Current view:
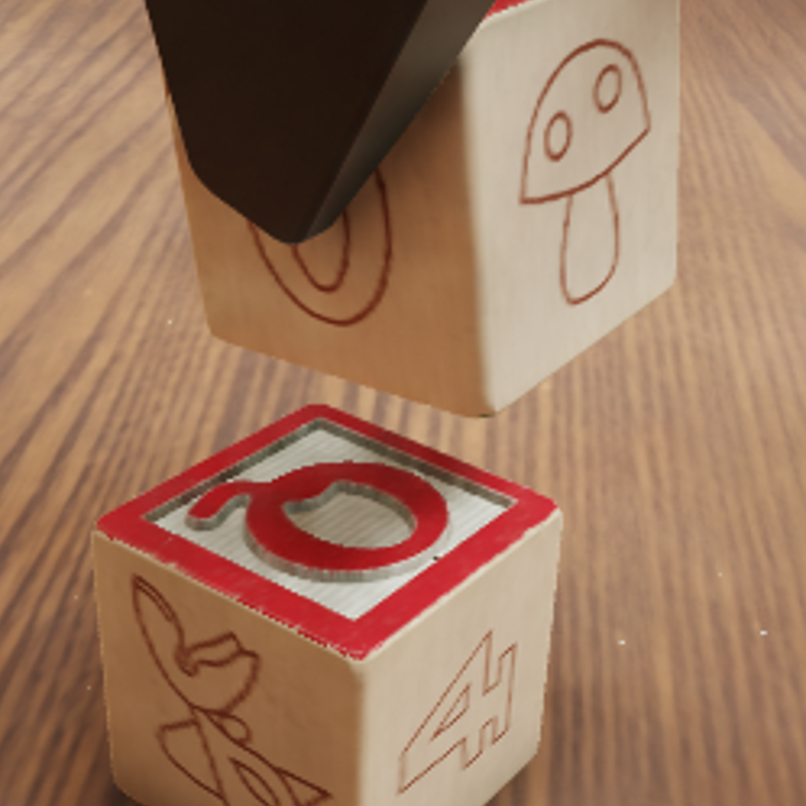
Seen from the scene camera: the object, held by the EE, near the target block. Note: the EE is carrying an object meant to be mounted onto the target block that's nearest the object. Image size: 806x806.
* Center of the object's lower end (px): (447, 310)
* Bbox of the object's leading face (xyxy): [200, 220, 682, 428]
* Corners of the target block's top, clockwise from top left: (79, 522), (315, 395), (572, 502), (361, 664)
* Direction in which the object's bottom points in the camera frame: [0.02, 0.83, 0.55]
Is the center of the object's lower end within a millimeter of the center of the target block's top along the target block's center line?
No
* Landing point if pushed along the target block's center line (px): (439, 466)
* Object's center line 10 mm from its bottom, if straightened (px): (453, 201)
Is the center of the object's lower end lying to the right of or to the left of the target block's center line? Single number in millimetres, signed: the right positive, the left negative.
9
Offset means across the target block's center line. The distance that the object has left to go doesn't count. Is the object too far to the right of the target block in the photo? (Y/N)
Y
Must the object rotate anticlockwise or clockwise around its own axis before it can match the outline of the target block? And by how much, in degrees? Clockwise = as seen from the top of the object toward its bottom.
Anticlockwise, 1°
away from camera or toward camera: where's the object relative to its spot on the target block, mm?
away from camera, 8 mm
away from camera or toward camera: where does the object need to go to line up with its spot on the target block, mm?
toward camera, 8 mm
